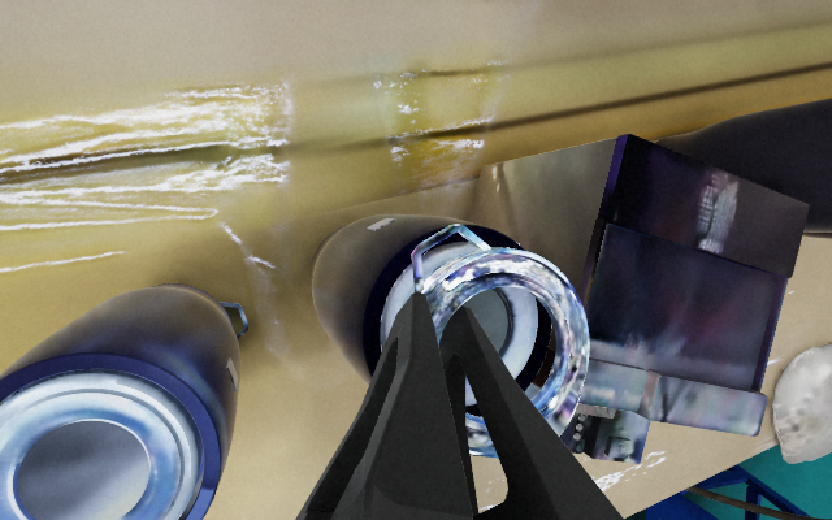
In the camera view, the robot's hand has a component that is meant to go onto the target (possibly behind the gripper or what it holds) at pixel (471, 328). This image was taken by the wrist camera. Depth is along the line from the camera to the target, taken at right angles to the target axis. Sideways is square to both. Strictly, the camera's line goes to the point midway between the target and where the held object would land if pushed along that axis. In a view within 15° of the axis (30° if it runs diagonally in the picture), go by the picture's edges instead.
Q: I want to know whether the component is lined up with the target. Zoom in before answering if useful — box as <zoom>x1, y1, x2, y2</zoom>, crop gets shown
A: <zoom>280, 130, 670, 520</zoom>
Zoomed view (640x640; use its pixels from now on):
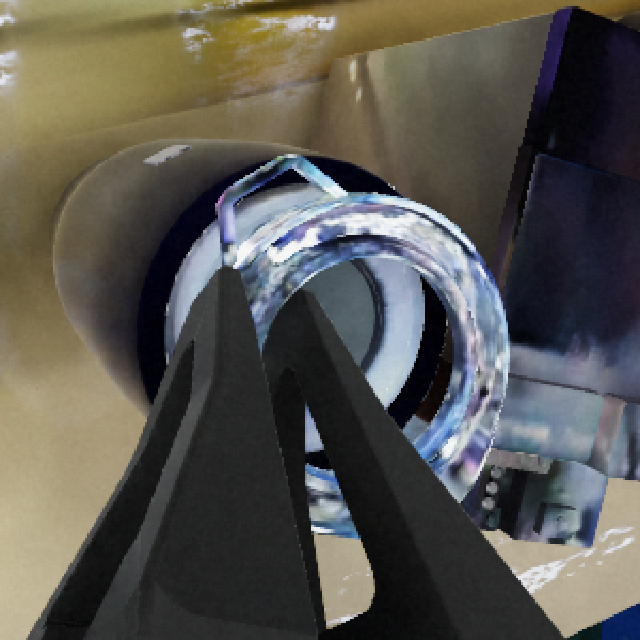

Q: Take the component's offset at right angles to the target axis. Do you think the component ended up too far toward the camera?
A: No

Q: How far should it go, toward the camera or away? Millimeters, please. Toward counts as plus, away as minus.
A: +5.2 mm

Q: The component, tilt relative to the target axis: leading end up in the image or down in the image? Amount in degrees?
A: Up, 1°
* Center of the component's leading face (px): (345, 355)
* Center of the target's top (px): (314, 325)
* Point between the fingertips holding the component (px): (253, 294)
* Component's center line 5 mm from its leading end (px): (356, 361)
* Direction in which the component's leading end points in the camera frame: [-0.30, -0.10, 0.95]
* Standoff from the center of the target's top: 8.1 mm
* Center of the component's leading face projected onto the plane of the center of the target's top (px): (328, 345)
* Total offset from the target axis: 5.8 mm
